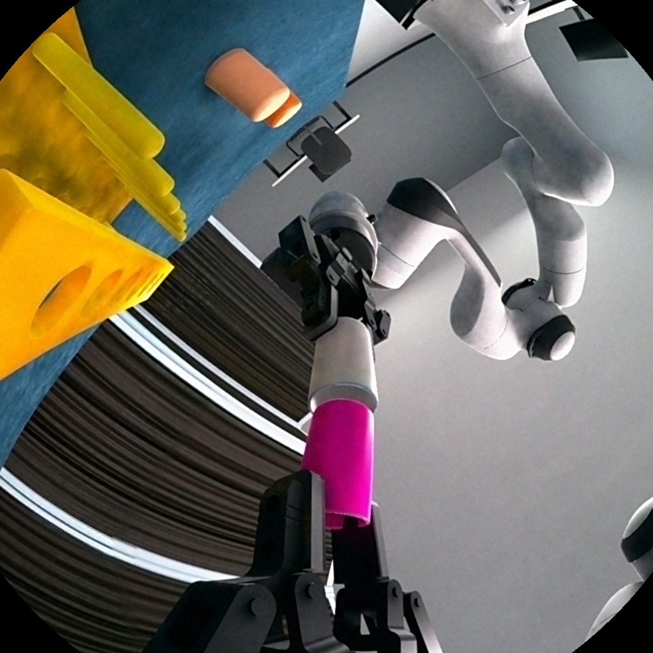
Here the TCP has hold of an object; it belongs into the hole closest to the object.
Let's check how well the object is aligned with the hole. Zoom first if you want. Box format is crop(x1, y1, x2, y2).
crop(200, 330, 450, 580)
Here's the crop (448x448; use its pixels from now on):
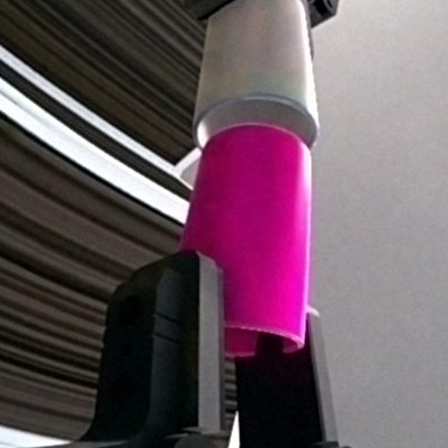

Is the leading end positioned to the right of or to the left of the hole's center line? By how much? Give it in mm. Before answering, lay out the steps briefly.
Leading end at x=256, y=149, hole at x=255, y=137
Gap along the axis ≈ 5.6 mm
Pushed straight in, it lands at x=256, y=133
Its miss has a component of 1.2 px to the right
Scale that way ≈ 3.54 px/mm
Offset = 1.2 / 3.54 = 0.3 mm
=> right, 0.3 mm

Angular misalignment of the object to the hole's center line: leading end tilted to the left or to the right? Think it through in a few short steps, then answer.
Leading end at x=256, y=149
50 mm back along its center line: x=239, y=325
If it were straight, that would be at x=257, y=326
The difference has a component of 17.4 px to the left
At about 4.57 px/mm, that's 17.4 / 4.57 = 3.8 mm
Its tail end leans asin(3.8 / 50) = 4° that way, so its leading end points to the right
=> right

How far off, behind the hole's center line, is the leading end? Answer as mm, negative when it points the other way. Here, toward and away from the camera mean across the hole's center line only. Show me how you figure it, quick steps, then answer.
Leading end at x=256, y=149, hole at x=255, y=137
Gap along the axis ≈ 5.6 mm
Pushed straight in, it lands at x=256, y=133
Its miss has a component of 3.3 px toward the viewer
Scale that way ≈ 2.1 px/mm
Offset = 3.3 / 2.1 = 1.6 mm
=> -1.6
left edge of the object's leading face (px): x=207, y=146
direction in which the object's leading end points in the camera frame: [0.11, -0.60, 0.79]
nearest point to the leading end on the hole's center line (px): x=255, y=152
